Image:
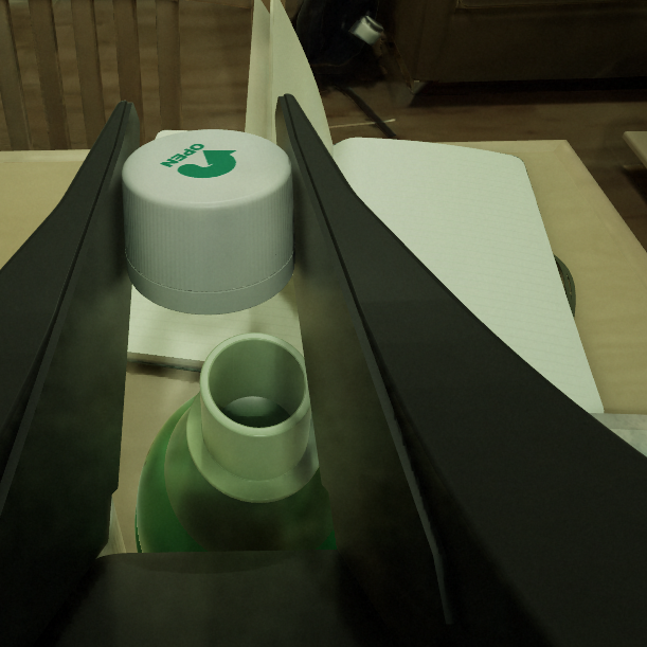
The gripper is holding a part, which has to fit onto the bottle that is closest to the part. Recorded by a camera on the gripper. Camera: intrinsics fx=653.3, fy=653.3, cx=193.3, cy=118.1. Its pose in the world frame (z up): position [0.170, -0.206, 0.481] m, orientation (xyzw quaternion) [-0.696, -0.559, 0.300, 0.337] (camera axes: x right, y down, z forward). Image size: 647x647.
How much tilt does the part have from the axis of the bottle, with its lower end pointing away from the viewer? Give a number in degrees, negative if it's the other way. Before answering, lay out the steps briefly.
Lower end at [210, 260]
20 mm back along its center line: [206, 164]
If it were straight, that would be at [207, 179]
The difference has a component of 18.0 px away from the viewer
At about 3.86 px/mm, that's 18.0 / 3.86 = 4.7 mm
Its back end leans asin(4.7 / 20) = 14° that way, so its lower end points toward the viewer
So: -14

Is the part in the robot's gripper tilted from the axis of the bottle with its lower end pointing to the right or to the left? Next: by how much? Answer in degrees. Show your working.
Lower end at [210, 260]
20 mm back along its center line: [206, 164]
If it were straight, that would be at [207, 179]
The difference has a component of 2.3 px to the left
At about 5.84 px/mm, that's 2.3 / 5.84 = 0.4 mm
Its back end leans asin(0.4 / 20) = 1° that way, so its lower end points to the right
So: right, 1°

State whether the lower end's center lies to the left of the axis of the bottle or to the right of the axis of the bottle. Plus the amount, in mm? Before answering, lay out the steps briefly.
Lower end at [210, 260], bottle at [256, 380]
Gap along the axis ≈ 39.3 mm
Pushed straight on, it lands at [215, 380]
Its miss has a component of 41.2 px to the left
Scale that way ≈ 4.53 px/mm
Offset = 41.2 / 4.53 = 9.1 mm
So: left, 9.1 mm

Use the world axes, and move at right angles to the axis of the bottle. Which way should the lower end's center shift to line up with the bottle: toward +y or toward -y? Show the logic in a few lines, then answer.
Move to the right ≈ 9.1 mm, along [0.24, 0.97, 0.00]
Move away from the viewer ≈ 0.1 mm, along [-0.97, 0.24, 0.00]
y: 9.1 × 0.97 + 0.1 × 0.24 = 8.9 mm
So: +y

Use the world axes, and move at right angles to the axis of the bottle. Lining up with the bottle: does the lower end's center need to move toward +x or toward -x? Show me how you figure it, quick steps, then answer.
Move to the right ≈ 9.1 mm, along [0.24, 0.97, 0.00]
Move away from the viewer ≈ 0.1 mm, along [-0.97, 0.24, 0.00]
x: 9.1 × 0.24 + 0.1 × -0.97 = 2.1 mm
So: +x

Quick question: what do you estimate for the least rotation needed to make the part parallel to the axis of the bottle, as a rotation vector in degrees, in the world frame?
[2, 13, 0]

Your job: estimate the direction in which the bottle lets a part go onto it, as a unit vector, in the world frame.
[0.00, 0.00, -1.00]
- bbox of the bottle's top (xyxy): [199, 331, 314, 437]
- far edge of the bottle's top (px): [254, 331]
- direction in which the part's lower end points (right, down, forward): [0.05, 0.92, 0.39]
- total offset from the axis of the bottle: 9.1 mm
